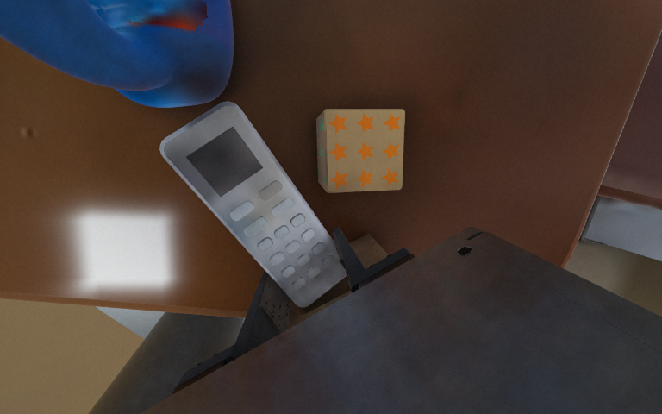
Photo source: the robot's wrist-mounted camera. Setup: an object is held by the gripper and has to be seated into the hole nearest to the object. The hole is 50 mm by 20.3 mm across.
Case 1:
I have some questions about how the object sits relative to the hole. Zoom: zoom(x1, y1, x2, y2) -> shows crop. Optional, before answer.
zoom(120, 10, 470, 360)
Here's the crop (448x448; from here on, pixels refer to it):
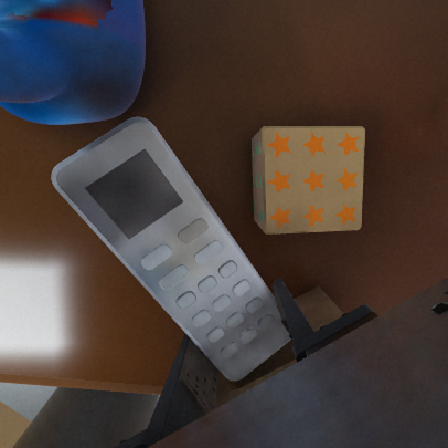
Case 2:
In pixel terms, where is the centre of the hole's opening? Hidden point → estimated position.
(266, 362)
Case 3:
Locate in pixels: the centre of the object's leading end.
(263, 353)
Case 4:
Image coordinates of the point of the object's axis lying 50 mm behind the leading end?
(214, 291)
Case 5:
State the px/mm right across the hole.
1.8
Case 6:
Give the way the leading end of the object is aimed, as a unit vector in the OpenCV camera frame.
[0.48, 0.75, 0.45]
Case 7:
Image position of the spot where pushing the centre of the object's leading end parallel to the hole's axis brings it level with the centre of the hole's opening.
(266, 358)
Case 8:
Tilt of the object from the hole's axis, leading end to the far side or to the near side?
far side
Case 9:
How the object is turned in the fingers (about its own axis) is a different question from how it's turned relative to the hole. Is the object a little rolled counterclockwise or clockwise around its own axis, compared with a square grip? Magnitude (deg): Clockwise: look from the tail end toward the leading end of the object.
counterclockwise, 12°
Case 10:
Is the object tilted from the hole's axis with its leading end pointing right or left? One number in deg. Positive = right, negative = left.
7
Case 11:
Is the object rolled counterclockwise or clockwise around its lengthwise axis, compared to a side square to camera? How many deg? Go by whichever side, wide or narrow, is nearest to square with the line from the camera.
clockwise, 4°
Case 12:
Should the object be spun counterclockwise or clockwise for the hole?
Clockwise
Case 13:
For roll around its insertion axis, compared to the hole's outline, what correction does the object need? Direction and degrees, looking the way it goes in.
Clockwise 9°
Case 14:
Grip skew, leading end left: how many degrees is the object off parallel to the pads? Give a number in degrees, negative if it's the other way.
-1
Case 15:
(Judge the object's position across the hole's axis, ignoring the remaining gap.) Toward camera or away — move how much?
4.2 mm toward the camera.
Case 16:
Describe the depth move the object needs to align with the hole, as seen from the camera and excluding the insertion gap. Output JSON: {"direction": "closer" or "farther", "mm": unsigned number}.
{"direction": "closer", "mm": 4.2}
